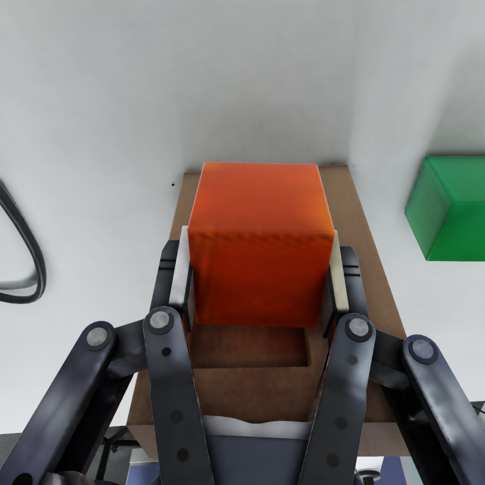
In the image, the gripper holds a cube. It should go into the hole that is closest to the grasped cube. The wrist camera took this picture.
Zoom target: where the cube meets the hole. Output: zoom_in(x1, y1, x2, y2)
zoom_in(140, 160, 410, 430)
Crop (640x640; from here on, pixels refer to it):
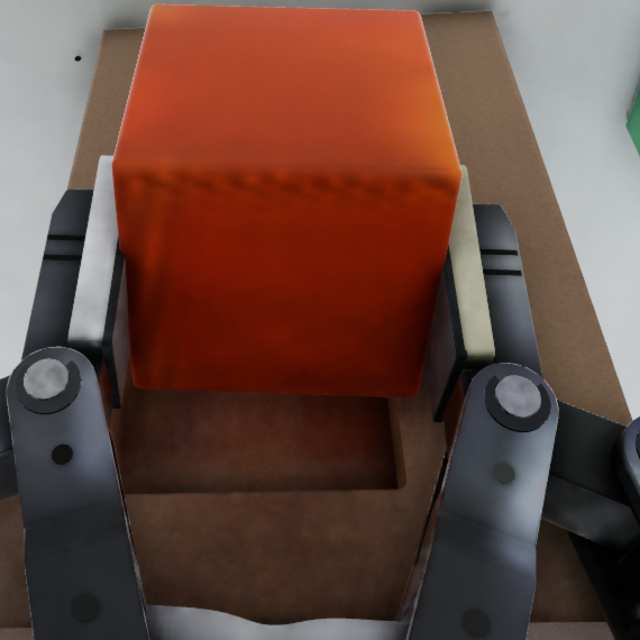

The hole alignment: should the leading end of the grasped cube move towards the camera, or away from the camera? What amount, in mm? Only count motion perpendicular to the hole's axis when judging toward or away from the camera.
Towards, 10.6 mm

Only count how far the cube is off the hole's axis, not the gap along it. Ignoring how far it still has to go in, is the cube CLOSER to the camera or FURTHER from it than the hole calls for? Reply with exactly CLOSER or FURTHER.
FURTHER
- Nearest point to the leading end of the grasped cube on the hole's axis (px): [250, 340]
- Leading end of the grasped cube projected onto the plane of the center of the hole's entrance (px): [277, 316]
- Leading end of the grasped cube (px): [275, 294]

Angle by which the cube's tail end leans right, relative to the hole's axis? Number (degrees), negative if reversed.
+5
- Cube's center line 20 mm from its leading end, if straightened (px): [271, 222]
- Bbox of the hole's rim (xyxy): [97, 254, 407, 494]
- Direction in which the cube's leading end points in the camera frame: [-0.01, 0.78, 0.62]
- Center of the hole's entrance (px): [252, 362]

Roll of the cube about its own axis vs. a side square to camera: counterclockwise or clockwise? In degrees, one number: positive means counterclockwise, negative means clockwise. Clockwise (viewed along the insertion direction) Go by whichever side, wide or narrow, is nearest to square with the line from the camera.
+2
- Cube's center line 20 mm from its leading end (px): [279, 215]

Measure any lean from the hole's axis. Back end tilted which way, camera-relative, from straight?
Away from the camera.

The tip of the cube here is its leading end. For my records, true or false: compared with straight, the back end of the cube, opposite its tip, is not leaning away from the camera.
False

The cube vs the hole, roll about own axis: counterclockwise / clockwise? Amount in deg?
Clockwise, 1°
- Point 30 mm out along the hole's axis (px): [241, 256]
